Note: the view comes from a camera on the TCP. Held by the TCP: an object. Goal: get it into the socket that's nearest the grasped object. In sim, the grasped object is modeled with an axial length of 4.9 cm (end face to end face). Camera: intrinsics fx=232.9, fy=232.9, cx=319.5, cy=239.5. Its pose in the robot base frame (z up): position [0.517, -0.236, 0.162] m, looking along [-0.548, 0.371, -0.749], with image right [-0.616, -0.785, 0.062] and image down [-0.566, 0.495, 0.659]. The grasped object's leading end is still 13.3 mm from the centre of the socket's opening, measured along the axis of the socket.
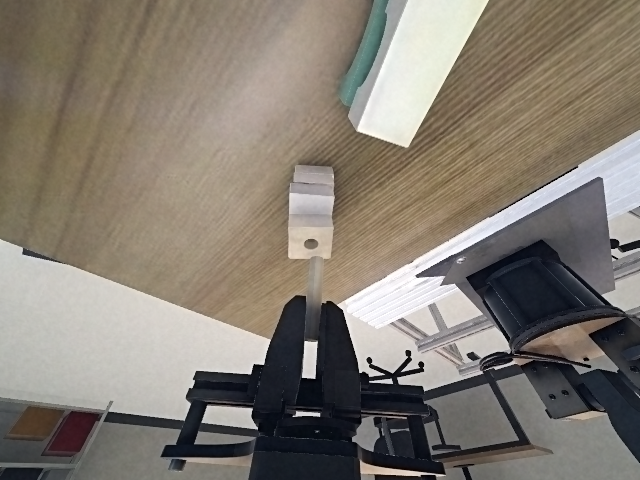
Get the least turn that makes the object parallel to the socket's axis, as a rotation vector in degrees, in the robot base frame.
[15, 9, 0]
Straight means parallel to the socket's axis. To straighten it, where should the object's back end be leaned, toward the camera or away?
It should be leaned toward the camera.
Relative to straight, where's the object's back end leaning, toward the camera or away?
It's leaning away from the camera.
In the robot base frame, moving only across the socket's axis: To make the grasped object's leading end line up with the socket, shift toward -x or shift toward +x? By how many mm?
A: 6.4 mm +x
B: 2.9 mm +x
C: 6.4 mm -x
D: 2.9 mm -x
B
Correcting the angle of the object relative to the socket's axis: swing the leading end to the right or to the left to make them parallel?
Left
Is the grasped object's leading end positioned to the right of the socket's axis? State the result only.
Yes
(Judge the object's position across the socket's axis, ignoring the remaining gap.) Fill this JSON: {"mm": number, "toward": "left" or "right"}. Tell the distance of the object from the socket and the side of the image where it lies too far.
{"mm": 3.4, "toward": "right"}
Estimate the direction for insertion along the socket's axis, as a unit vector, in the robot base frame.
[0.00, 0.00, -1.00]
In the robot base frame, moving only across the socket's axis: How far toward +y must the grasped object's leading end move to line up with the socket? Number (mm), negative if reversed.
2.1
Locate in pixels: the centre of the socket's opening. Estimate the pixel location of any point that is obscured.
(311, 244)
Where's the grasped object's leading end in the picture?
(317, 259)
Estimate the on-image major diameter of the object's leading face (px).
14
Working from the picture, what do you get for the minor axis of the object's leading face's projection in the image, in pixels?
6
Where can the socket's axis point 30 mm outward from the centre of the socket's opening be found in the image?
(312, 278)
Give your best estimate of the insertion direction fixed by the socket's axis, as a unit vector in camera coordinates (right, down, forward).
[-0.06, -0.66, 0.75]
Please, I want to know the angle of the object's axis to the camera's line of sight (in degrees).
63
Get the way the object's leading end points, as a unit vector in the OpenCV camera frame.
[0.06, -0.84, 0.53]
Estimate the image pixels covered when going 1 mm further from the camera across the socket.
1.1
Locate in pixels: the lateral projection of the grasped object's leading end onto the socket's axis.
(311, 258)
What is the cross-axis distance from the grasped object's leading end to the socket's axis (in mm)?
3.5
